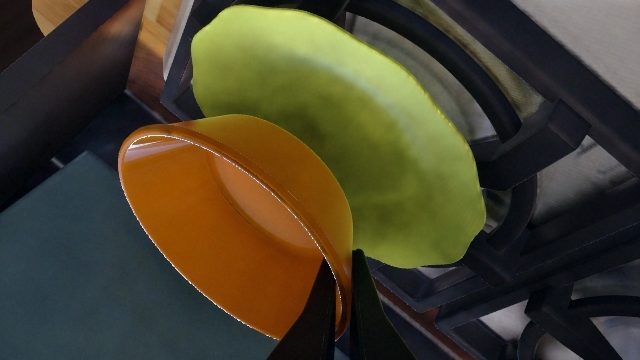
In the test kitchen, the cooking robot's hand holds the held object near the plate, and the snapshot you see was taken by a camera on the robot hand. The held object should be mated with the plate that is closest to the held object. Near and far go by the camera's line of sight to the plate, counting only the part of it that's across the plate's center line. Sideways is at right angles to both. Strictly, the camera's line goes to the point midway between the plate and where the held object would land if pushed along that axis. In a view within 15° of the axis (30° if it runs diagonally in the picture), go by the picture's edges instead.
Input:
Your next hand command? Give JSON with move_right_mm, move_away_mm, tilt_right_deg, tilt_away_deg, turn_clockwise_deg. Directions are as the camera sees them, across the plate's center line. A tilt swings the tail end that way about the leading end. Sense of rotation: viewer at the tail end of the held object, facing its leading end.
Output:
{"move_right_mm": 3.8, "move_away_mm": -11.7, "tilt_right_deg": 2, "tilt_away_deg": 3, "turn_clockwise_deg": 0}
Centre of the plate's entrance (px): [321, 153]
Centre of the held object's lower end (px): [279, 185]
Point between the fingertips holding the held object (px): [345, 266]
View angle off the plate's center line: 57 degrees
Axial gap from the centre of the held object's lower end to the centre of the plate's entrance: 11 mm
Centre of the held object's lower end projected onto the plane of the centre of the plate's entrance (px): [299, 161]
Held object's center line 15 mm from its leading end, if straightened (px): [251, 220]
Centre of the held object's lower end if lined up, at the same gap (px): [302, 178]
